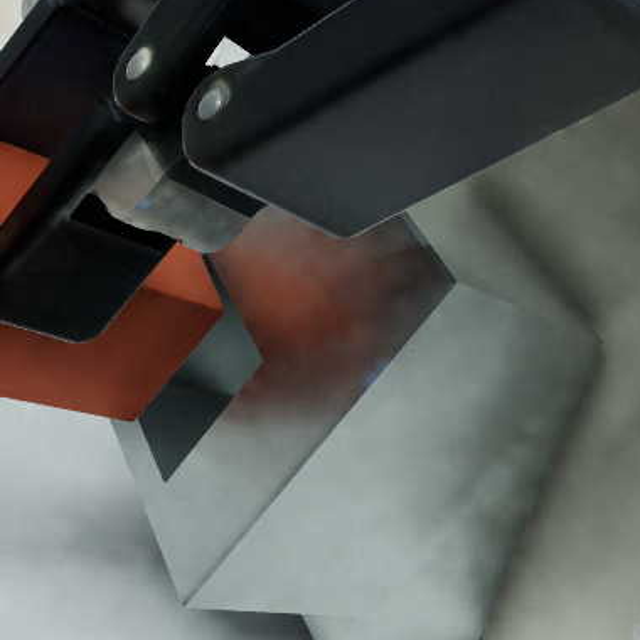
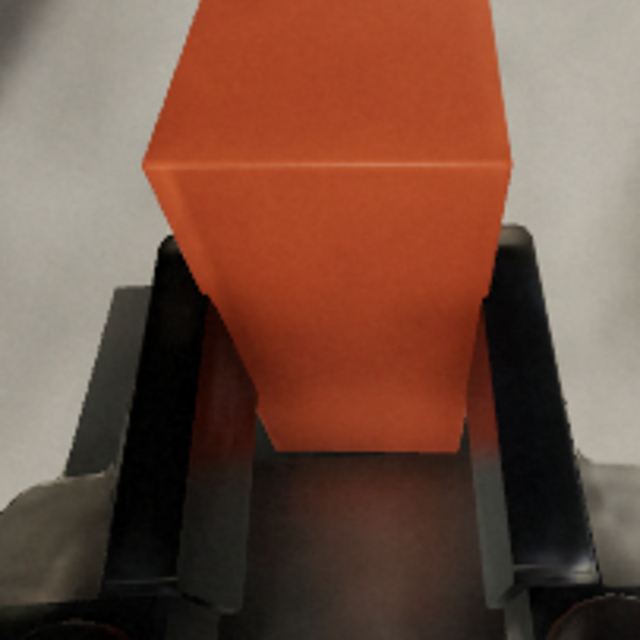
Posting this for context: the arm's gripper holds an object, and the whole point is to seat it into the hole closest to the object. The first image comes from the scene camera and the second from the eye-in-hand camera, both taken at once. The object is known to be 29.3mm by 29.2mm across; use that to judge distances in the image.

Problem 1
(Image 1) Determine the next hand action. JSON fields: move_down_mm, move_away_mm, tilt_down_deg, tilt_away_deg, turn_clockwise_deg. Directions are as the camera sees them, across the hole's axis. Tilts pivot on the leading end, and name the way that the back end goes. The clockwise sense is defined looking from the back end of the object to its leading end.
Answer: {"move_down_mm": 7.6, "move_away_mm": -10.3, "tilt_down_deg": 0, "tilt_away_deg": 0, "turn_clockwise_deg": -3}

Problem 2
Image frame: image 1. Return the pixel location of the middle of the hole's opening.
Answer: (185, 365)

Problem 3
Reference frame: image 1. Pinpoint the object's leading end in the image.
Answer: (157, 313)

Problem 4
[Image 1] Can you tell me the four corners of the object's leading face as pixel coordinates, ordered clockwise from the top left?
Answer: (181, 207), (228, 312), (133, 424), (95, 314)

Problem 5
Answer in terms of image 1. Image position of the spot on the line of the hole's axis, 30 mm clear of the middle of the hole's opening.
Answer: (28, 325)

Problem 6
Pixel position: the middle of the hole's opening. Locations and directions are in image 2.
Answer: (296, 376)

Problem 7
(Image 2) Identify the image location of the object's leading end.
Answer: (369, 371)

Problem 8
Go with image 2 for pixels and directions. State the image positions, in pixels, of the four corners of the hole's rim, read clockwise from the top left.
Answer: (220, 309), (380, 302), (385, 455), (197, 462)

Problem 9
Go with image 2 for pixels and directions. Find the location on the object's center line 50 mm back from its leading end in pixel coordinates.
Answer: (346, 137)

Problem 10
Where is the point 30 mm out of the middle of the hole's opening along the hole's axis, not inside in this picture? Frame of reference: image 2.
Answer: (262, 268)

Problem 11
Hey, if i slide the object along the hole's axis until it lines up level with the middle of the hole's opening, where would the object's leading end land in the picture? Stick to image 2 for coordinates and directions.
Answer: (370, 376)

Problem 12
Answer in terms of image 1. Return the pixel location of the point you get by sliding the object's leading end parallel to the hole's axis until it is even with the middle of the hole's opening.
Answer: (166, 316)
